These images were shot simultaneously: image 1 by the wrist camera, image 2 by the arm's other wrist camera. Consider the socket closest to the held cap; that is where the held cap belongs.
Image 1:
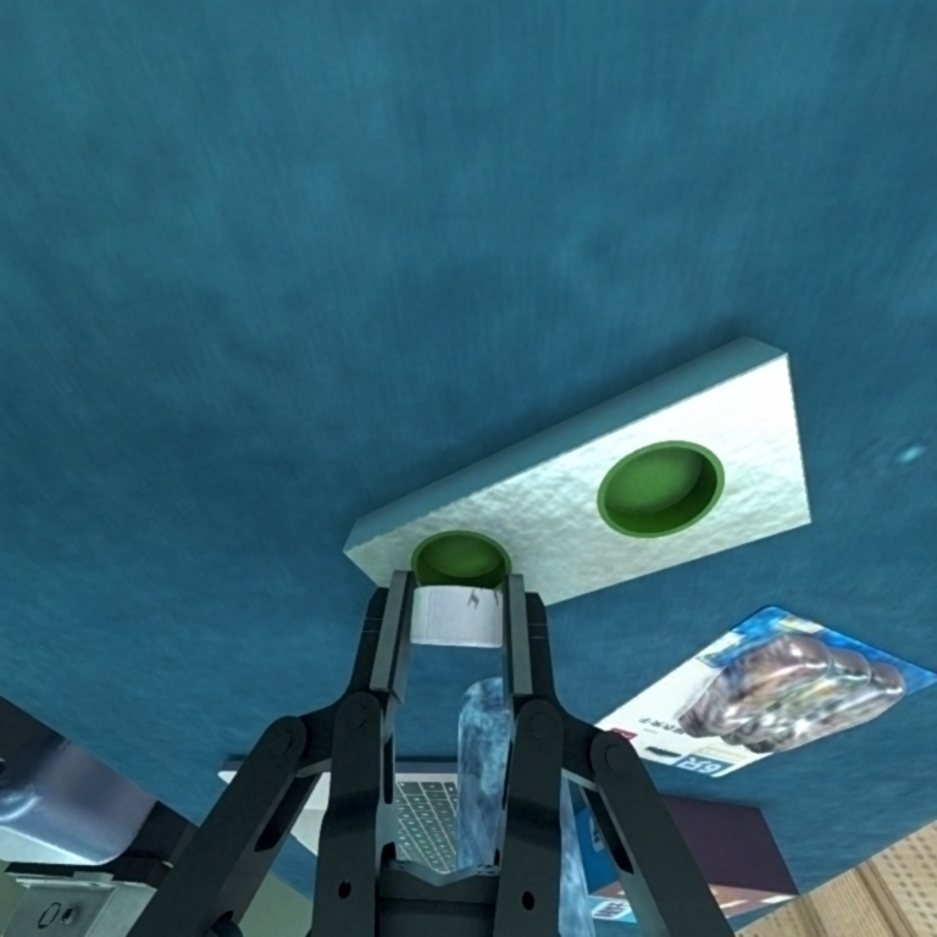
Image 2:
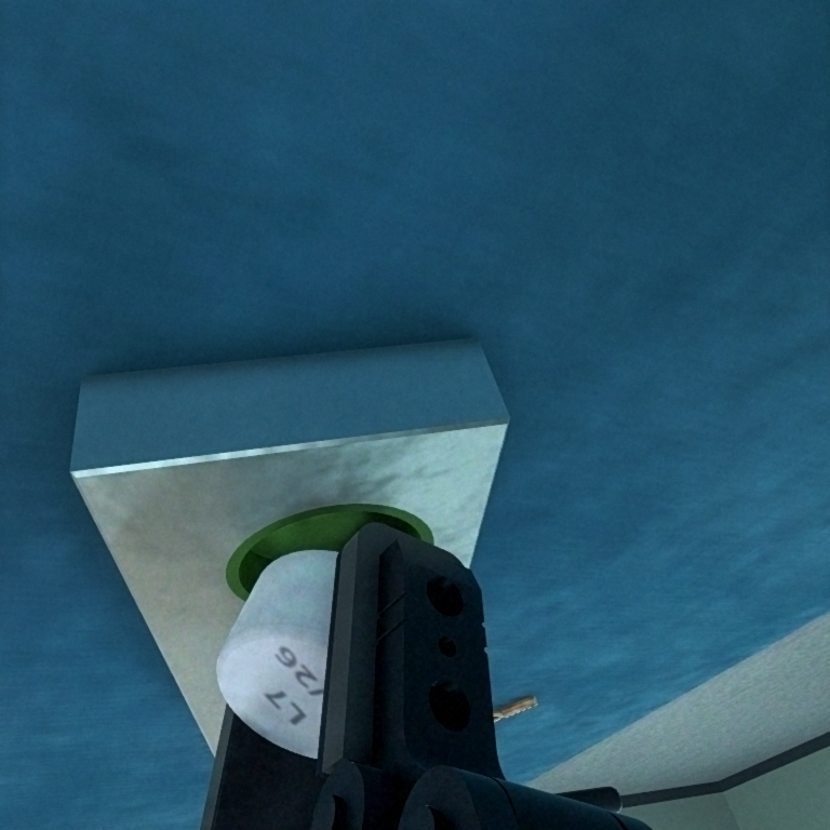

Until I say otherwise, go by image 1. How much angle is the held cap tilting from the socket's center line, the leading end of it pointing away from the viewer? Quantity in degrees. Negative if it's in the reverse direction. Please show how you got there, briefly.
If it were straight, the held cap would be seen about 52° from end-on
It's seen about 83° from end-on
Its tail end leans 83 - 52 = 31° away from the viewer, so its leading end points toward the viewer
Final answer: -31

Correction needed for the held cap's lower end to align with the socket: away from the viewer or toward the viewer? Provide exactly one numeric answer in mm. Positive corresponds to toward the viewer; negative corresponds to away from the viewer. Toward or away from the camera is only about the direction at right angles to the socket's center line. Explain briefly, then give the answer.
Image 1: leading end at (458, 592), socket at (461, 568)
Image 2: leading end at (339, 617), socket at (333, 563)
Let g be the gap along the axis, d the offset away from image 1's camera, and s the offset to the right in image 1
s ≈ -0.1 mm
In image 1 it looks 8.6 mm out along the axis: 0.74 g + 0.67 d = 8.6
In image 2 it looks 9.5 mm out along the axis: 0.88 g - 0.3 d + 0.38 s = 9.5
Solving: g = 11.1 mm, d = 0.6 mm
Final answer: 0.6
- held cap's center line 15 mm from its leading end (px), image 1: (456, 637)
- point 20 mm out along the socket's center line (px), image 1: (457, 612)
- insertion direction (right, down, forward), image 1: [0.05, -0.54, 0.84]
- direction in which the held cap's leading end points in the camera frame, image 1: [0.05, -0.90, 0.44]
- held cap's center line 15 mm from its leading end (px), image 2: (310, 688)
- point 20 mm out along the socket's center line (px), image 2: (349, 667)
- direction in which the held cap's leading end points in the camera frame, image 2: [0.23, -0.51, 0.83]
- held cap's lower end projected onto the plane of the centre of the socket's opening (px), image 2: (331, 563)
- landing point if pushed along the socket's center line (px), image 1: (460, 569)

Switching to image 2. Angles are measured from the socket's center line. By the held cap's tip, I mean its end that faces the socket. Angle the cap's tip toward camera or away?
toward
